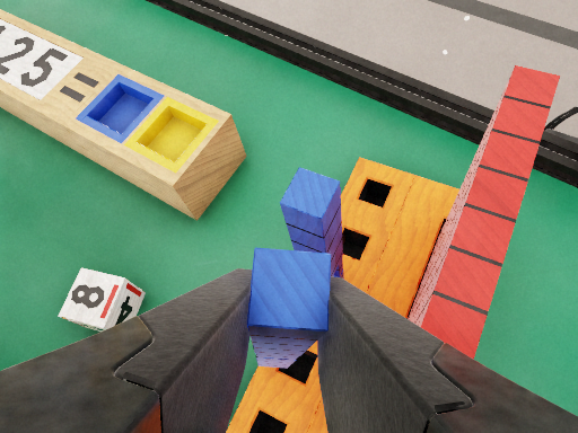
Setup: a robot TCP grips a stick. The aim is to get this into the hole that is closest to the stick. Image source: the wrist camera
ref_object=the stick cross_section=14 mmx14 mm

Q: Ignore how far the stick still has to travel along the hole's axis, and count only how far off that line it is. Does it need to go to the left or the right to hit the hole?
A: right
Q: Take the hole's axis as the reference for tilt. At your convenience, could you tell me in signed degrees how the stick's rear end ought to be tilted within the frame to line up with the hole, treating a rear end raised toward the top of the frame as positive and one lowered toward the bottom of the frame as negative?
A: +5°
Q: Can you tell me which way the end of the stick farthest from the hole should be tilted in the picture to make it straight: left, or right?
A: Left
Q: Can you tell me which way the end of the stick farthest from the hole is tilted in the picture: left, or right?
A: Right
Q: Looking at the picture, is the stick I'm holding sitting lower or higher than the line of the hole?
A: higher
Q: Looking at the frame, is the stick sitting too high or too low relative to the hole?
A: Too high
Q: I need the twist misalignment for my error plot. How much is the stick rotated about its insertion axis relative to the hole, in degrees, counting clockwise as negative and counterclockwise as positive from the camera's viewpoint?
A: 22°
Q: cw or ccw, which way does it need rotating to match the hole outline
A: cw
